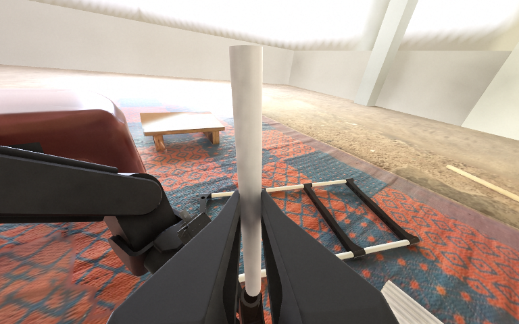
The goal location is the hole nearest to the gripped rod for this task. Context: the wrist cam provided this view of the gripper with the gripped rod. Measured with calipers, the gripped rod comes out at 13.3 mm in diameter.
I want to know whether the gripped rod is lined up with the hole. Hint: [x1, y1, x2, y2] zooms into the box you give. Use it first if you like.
[210, 224, 310, 324]
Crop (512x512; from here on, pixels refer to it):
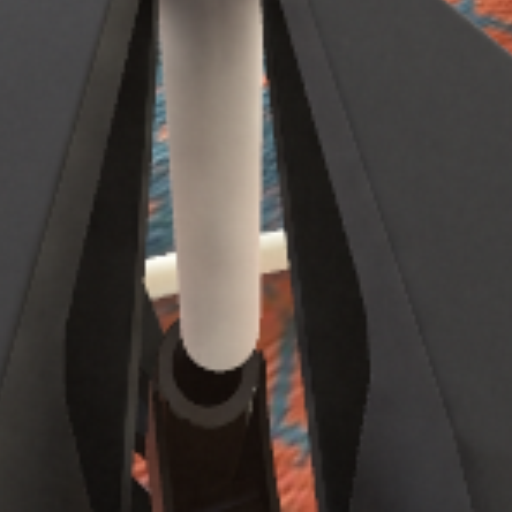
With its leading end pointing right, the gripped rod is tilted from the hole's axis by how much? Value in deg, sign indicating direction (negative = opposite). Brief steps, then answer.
Leading end at [220, 326]
50 mm back along its center line: [214, 140]
If it were straight, that would be at [252, 144]
The difference has a component of 38.1 px left
At about 6.97 px/mm, that's 38.1 / 6.97 = 5.5 mm
Its top leans asin(5.5 / 50) = 6° that way, so its leading end points right
Answer: 6
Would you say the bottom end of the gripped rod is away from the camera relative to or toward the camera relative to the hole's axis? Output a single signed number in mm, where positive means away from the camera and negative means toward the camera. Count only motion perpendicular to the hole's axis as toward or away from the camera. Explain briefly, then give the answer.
Leading end at [220, 326], hole at [207, 363]
Gap along the axis ≈ 22.6 mm
Pushed straight in, it lands at [209, 390]
Its miss has a component of 25.9 px toward the camera
Scale that way ≈ 6.26 px/mm
Offset = 25.9 / 6.26 = 4.1 mm
Answer: -4.1
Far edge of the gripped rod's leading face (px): [227, 284]
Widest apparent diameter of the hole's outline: 84 px
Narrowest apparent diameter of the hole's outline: 72 px
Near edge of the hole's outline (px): [200, 406]
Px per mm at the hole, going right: 5.4
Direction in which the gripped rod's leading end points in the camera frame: [0.00, 0.88, 0.48]
